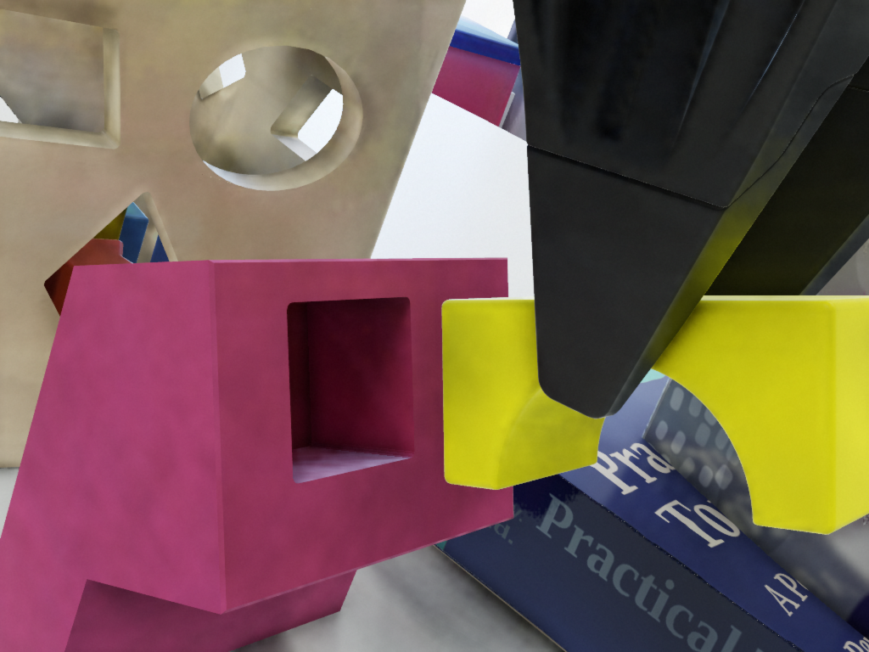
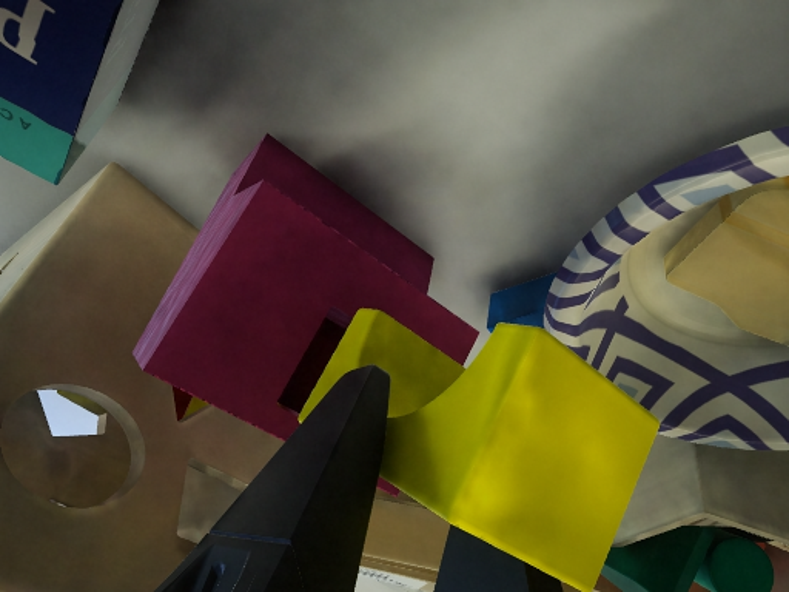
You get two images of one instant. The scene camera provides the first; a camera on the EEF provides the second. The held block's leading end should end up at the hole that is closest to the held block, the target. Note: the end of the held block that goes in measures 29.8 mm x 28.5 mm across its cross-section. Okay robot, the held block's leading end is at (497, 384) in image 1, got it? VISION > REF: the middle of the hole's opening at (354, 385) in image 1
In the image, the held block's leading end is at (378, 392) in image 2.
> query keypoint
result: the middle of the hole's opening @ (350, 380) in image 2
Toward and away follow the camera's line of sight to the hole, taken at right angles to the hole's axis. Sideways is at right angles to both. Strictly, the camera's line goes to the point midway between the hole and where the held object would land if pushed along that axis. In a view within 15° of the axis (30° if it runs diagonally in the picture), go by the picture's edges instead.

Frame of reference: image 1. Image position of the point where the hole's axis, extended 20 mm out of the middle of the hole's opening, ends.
(444, 390)

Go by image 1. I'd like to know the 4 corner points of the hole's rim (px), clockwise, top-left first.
(286, 302), (410, 296), (414, 457), (292, 484)

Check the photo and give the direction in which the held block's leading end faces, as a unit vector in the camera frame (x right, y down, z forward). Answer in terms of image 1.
[-0.77, -0.02, 0.63]

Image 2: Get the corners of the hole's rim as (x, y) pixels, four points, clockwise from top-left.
(332, 304), (417, 359), (368, 454), (274, 404)

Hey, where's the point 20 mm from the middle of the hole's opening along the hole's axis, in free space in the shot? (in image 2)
(383, 393)

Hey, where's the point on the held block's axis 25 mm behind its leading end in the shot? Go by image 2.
(436, 414)

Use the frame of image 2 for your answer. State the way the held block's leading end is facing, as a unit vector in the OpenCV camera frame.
[-0.47, -0.03, 0.88]

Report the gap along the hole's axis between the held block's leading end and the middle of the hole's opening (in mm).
26.9 mm

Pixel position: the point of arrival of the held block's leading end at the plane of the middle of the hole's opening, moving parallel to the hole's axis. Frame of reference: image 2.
(334, 374)

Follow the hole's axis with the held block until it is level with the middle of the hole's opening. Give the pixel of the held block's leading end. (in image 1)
(374, 377)

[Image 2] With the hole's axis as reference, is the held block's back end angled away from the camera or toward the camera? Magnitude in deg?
Away, 0.5°

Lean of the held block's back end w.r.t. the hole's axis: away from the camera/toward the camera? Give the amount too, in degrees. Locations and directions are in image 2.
Away, 0.5°

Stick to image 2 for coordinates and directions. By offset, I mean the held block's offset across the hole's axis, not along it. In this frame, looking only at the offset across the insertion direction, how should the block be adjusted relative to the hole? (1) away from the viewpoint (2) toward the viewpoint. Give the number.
1

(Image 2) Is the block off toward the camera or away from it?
toward

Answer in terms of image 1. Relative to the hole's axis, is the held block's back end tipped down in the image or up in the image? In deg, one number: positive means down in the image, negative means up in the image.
+0.6

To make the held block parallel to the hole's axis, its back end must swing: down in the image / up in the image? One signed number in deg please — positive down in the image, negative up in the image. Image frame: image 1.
-0.6
